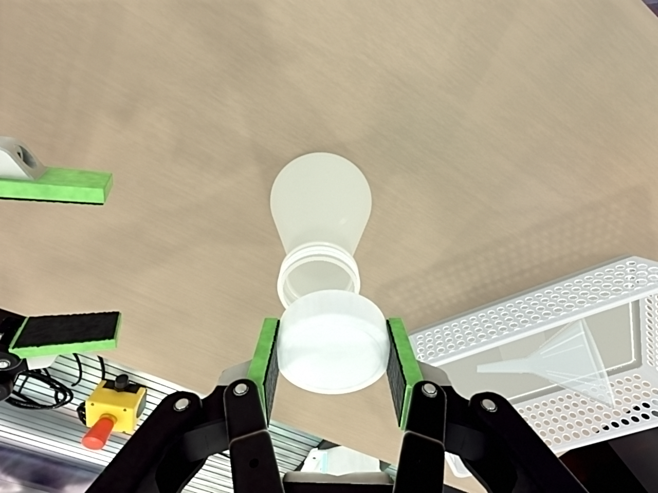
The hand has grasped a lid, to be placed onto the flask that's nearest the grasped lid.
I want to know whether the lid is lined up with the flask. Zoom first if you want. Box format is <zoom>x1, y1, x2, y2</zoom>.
<zoom>240, 240, 430, 430</zoom>
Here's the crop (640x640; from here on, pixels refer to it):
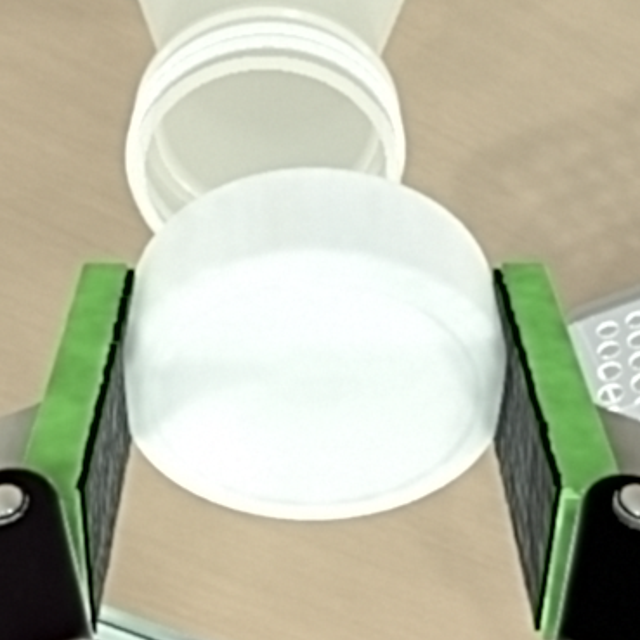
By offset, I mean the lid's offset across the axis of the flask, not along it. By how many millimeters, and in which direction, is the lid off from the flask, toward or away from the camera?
7 mm away from the camera
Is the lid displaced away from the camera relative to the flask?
Yes
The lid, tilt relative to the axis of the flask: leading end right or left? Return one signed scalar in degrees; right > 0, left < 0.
1
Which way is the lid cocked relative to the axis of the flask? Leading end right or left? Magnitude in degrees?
Right, 1 degree
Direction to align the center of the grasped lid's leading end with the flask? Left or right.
Left
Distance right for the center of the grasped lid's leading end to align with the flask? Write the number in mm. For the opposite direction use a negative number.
-7
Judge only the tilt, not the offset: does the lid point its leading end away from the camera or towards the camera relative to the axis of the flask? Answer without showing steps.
Towards
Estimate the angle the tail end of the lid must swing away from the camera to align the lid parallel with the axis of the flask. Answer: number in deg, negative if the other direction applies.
-5
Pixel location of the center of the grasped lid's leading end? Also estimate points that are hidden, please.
[312, 303]
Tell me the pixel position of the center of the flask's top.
[267, 176]
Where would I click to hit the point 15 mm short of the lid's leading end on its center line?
[313, 383]
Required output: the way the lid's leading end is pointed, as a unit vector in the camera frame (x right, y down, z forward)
[0.00, -0.52, 0.85]
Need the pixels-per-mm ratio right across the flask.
6.0
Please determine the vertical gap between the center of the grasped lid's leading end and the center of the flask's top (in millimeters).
23 mm
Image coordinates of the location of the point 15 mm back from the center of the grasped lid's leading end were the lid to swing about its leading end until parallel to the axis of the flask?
[314, 376]
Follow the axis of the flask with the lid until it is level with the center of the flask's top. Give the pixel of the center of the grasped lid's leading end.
[308, 211]
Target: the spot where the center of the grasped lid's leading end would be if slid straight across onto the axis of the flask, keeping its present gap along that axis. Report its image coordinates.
[265, 265]
